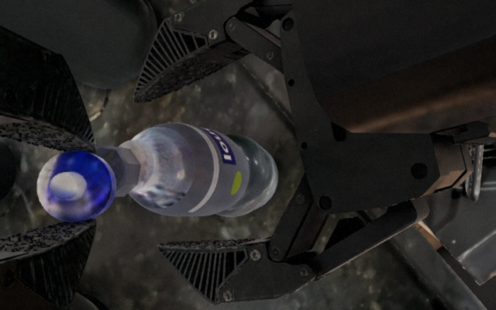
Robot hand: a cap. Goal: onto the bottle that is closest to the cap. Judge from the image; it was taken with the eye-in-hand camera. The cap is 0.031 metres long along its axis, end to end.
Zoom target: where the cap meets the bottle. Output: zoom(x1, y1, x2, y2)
zoom(0, 100, 200, 300)
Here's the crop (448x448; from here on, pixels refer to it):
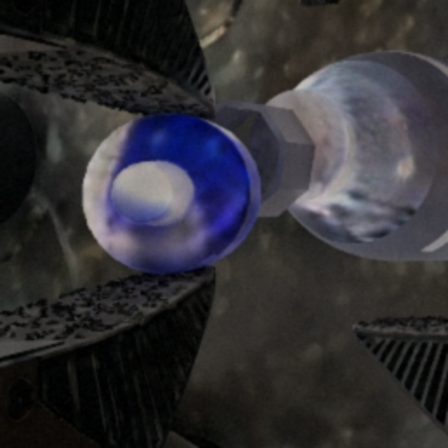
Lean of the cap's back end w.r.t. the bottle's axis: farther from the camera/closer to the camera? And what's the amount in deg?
23.2° closer
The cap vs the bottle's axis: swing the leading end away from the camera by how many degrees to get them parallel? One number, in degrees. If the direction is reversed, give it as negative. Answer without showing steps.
-23.2
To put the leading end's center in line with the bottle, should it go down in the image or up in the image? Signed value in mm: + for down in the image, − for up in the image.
-7.6
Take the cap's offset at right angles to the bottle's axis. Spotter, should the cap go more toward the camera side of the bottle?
Yes
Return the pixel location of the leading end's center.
(184, 193)
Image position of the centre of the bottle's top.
(234, 157)
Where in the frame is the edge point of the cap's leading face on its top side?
(189, 117)
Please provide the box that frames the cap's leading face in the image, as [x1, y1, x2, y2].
[105, 118, 261, 269]
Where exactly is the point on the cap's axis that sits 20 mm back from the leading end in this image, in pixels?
(158, 192)
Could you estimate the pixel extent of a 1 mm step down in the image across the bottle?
4.9
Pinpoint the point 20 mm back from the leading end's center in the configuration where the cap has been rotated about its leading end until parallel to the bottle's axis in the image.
(114, 192)
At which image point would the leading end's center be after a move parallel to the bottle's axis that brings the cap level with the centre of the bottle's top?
(208, 193)
